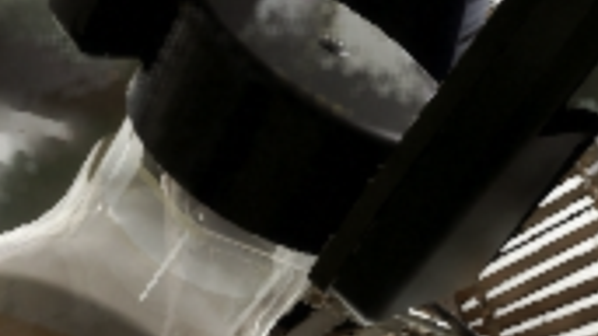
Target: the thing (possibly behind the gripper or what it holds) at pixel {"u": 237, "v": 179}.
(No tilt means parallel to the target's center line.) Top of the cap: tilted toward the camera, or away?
Away
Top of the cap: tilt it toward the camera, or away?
Toward
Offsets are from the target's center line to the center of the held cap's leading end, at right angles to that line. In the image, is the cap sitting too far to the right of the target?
Yes
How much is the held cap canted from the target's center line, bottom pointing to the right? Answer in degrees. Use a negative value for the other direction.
+4
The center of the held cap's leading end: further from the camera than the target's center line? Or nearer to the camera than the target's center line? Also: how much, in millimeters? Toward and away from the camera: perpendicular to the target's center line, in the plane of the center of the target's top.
2 mm further
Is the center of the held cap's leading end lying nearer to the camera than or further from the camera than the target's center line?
Further
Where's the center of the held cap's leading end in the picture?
(268, 157)
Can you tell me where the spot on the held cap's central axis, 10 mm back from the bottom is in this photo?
(317, 77)
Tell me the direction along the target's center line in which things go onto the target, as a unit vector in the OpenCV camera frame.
[-0.56, 0.65, 0.51]
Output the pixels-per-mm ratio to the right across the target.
10.1
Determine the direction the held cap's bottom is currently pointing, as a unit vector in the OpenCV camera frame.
[-0.51, 0.71, 0.49]
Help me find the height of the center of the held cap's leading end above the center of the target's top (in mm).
3
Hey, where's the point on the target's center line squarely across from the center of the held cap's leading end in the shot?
(253, 157)
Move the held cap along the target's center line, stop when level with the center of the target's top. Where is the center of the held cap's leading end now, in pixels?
(252, 179)
